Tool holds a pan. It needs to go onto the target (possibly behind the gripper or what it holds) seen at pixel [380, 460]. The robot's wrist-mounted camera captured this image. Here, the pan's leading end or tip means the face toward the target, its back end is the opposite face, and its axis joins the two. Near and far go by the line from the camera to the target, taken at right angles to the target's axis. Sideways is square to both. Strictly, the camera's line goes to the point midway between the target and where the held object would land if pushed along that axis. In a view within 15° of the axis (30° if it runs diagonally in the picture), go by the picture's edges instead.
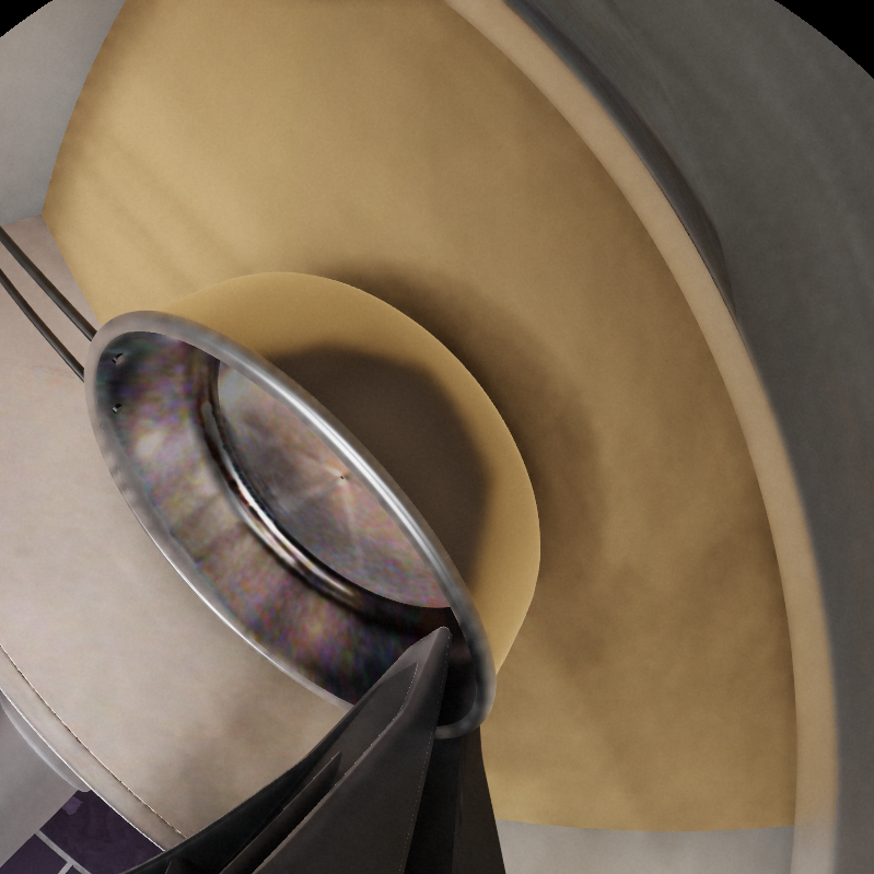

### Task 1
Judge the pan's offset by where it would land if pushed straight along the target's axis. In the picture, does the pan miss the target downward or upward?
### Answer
It misses upward in the picture.
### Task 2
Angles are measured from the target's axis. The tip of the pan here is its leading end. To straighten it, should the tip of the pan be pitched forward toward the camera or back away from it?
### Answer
The tip should be pitched back away from the camera.
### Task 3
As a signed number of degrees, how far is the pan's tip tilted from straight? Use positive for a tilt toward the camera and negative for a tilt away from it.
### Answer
+9.4°
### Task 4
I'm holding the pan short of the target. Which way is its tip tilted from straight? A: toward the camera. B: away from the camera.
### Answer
A
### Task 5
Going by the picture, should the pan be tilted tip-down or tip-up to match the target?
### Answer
tip-down
